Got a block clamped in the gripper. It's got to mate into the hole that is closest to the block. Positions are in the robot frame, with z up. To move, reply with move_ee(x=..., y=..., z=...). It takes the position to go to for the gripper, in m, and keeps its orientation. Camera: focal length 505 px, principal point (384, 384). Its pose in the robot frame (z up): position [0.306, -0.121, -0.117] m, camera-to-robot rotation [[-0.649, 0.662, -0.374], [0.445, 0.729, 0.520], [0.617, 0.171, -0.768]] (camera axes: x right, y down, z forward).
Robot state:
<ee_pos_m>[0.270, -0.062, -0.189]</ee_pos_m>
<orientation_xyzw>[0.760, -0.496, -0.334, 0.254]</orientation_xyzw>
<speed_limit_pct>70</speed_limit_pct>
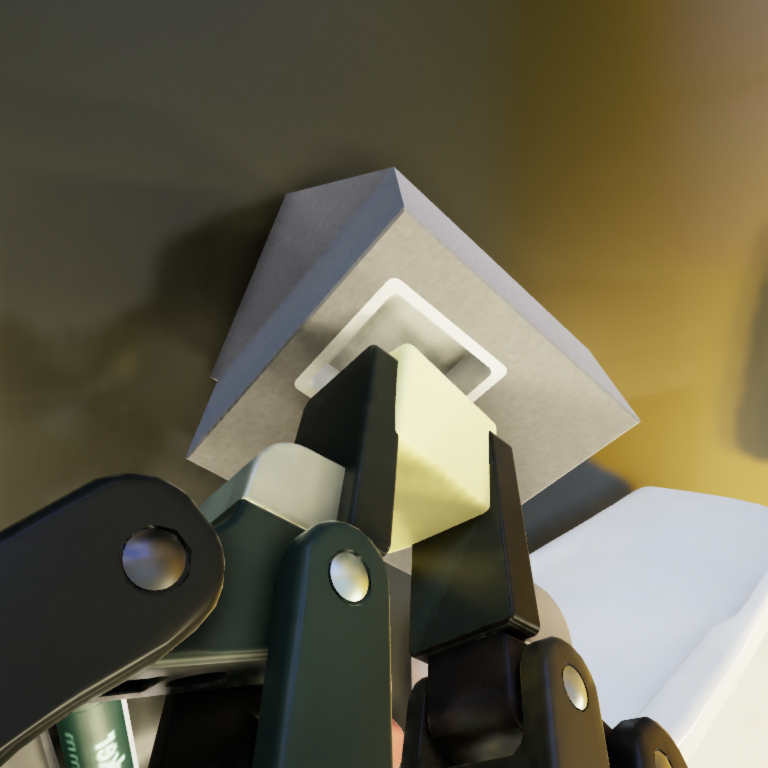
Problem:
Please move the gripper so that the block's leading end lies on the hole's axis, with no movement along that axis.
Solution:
move_ee(x=0.269, y=-0.065, z=-0.188)

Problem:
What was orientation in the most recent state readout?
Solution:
[0.760, -0.496, -0.334, 0.254]

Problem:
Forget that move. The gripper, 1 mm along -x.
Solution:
move_ee(x=0.269, y=-0.062, z=-0.189)
